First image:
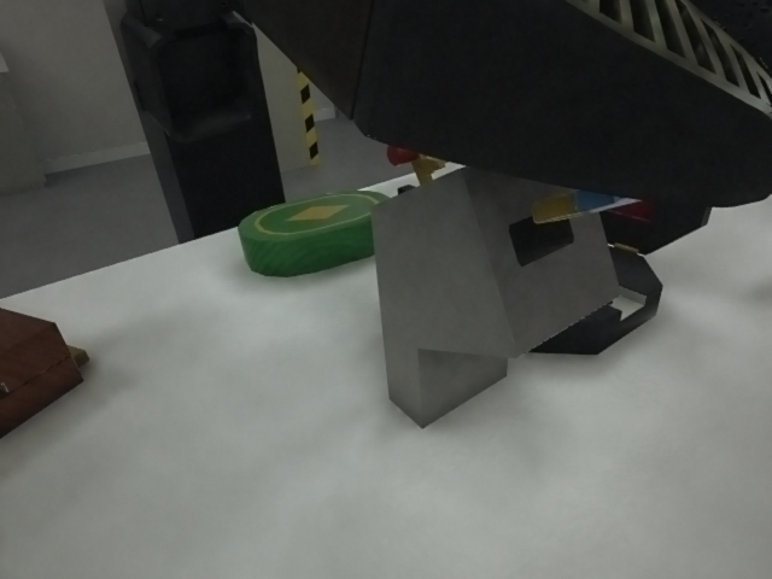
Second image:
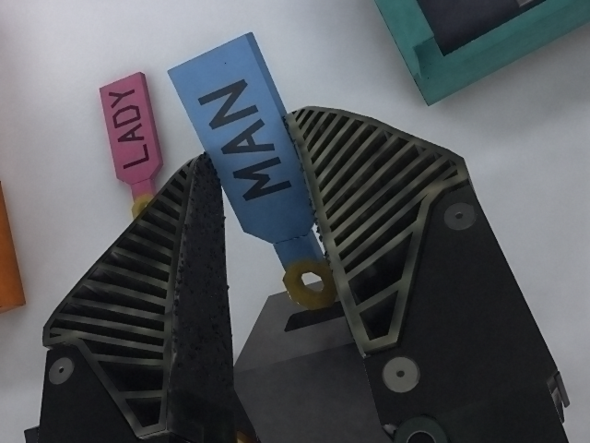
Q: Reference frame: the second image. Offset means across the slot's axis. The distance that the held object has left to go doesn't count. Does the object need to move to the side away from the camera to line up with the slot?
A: Yes

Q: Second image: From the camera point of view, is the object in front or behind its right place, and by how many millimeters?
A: In front, 5.9 mm

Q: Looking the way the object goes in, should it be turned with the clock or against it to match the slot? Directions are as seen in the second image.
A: Against it

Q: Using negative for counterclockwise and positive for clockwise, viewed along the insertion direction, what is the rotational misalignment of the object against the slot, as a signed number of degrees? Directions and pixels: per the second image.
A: +9.8°

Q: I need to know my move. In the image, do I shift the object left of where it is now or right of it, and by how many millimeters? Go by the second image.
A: Left of it, 1.7 mm
